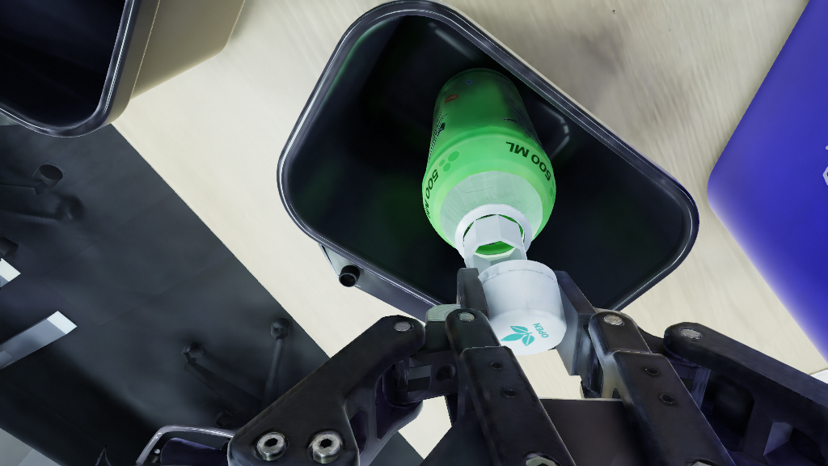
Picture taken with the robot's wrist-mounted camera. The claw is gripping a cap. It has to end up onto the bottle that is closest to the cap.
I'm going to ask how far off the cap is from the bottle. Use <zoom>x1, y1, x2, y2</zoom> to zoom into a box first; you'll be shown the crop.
<zoom>440, 180, 590, 330</zoom>
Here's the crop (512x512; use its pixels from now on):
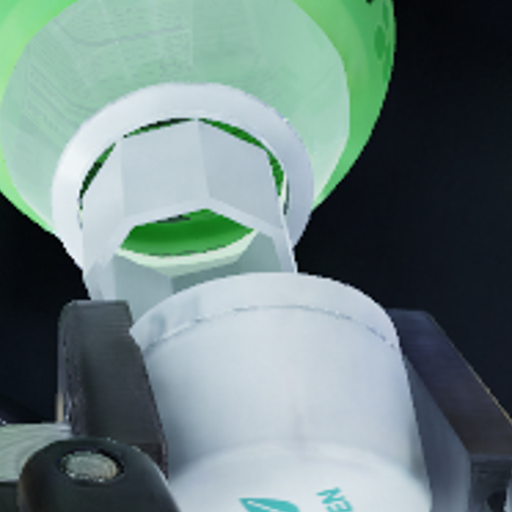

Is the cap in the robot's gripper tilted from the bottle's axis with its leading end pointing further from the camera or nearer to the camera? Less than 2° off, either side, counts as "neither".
Nearer

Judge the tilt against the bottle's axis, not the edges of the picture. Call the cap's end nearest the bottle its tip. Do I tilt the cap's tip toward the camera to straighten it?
No.

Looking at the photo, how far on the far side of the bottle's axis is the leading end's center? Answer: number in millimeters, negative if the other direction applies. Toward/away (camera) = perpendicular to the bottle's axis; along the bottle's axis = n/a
3

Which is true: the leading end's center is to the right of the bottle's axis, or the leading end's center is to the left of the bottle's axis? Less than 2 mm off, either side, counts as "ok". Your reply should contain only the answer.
Right

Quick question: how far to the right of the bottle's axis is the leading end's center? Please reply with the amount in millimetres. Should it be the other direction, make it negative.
5

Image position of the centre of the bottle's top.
[192, 288]

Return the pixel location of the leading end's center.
[253, 357]

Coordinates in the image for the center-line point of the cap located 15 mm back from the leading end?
[272, 479]

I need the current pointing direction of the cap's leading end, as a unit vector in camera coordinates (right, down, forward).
[0.04, -0.73, 0.68]

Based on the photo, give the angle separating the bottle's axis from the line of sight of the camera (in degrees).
36.2°

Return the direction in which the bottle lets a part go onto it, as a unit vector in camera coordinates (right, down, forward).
[0.09, -0.53, 0.84]

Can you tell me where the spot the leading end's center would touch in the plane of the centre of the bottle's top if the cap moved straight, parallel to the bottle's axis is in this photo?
[244, 300]

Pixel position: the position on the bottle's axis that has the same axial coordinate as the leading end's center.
[199, 344]
